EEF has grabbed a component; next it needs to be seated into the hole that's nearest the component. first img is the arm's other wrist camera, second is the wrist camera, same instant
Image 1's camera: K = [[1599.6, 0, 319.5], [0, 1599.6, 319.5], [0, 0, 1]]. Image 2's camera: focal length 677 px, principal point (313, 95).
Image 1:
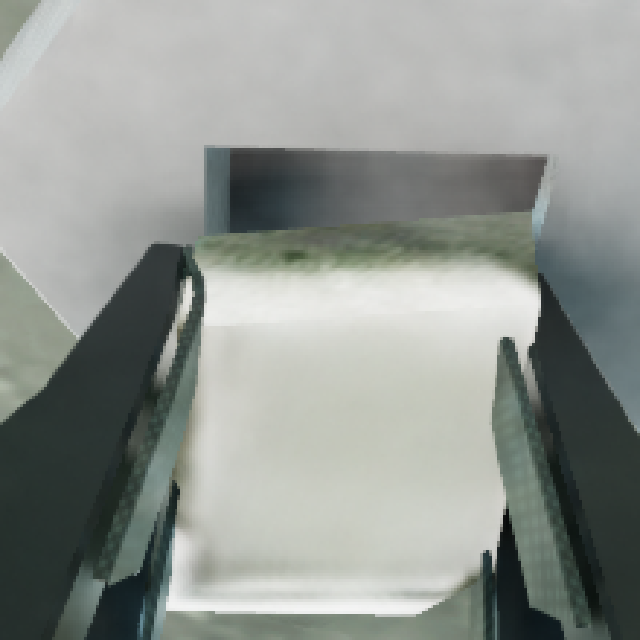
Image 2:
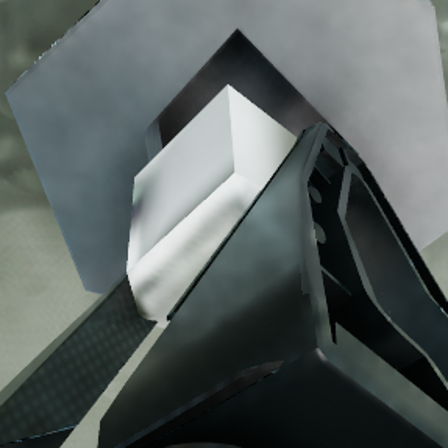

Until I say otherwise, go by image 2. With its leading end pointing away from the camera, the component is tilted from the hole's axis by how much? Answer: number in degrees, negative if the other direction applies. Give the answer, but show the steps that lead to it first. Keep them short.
Leading end at (240, 193)
10 mm back along its center line: (243, 236)
If it were straight, that would be at (236, 224)
The difference has a component of 12.7 px away from the camera
At about 4.91 px/mm, that's 12.7 / 4.91 = 2.6 mm
Its back end leans asin(2.6 / 10) = 15° that way, so its leading end points toward the camera
Answer: -15
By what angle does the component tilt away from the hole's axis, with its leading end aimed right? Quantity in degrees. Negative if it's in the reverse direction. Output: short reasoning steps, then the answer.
Leading end at (240, 193)
10 mm back along its center line: (243, 236)
If it were straight, that would be at (236, 224)
The difference has a component of 8.5 px right
At about 5.83 px/mm, that's 8.5 / 5.83 = 1.5 mm
Its back end leans asin(1.5 / 10) = 9° that way, so its leading end points left
Answer: -9
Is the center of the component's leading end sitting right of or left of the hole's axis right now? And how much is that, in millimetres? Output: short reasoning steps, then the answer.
Leading end at (240, 193), hole at (245, 161)
Gap along the axis ≈ 12.6 mm
Pushed straight in, it lands at (244, 161)
Its miss has a component of 1.8 px left
Scale that way ≈ 4.97 px/mm
Offset = 1.8 / 4.97 = 0.4 mm
Answer: 0.4 mm left
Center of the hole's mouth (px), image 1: (364, 264)
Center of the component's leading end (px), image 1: (347, 355)
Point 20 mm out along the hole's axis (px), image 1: (333, 409)
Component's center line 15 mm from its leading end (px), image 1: (341, 446)
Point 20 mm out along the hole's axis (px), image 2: (239, 215)
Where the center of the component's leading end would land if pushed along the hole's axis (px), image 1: (366, 266)
